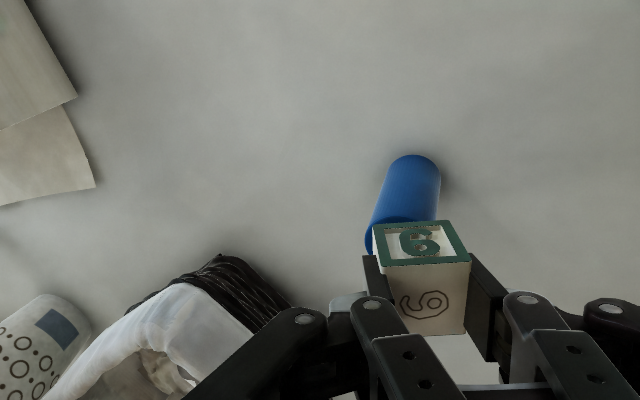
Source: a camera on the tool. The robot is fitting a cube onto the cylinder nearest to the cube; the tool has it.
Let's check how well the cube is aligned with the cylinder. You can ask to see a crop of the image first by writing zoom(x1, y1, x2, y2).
zoom(320, 180, 480, 340)
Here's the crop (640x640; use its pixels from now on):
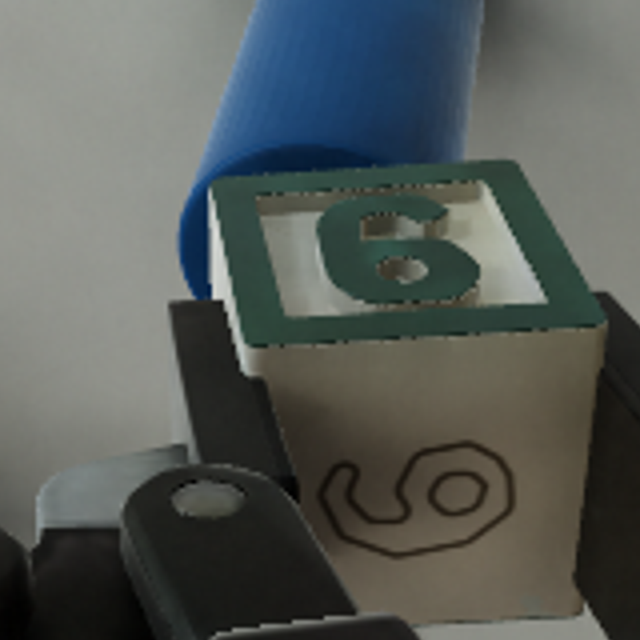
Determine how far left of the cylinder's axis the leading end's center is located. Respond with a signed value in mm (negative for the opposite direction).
-5.6
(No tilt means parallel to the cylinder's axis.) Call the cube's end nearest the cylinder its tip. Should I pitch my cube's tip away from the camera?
No.
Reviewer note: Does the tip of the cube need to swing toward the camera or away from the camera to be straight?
The tip needs to swing 9° toward the camera.
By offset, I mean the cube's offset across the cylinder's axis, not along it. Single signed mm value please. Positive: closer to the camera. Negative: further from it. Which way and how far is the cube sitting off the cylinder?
2.2
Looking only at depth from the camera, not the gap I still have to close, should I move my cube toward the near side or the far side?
Toward the far side.
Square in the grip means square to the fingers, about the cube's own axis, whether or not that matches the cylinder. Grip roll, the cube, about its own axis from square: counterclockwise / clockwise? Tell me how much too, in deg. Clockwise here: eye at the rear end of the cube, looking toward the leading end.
counterclockwise, 2°
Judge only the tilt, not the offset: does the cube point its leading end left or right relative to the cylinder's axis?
left
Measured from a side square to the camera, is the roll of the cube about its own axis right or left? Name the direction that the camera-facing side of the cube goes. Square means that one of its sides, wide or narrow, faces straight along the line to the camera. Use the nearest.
right
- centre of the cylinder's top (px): (309,261)
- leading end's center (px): (358,301)
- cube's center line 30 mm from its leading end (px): (423,487)
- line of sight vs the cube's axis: 33°
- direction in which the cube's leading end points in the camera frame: [0.00, -0.41, 0.91]
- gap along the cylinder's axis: 7.5 mm
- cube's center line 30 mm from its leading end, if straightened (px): (319,514)
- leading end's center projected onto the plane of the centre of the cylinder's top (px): (366,256)
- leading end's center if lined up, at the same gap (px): (299,305)
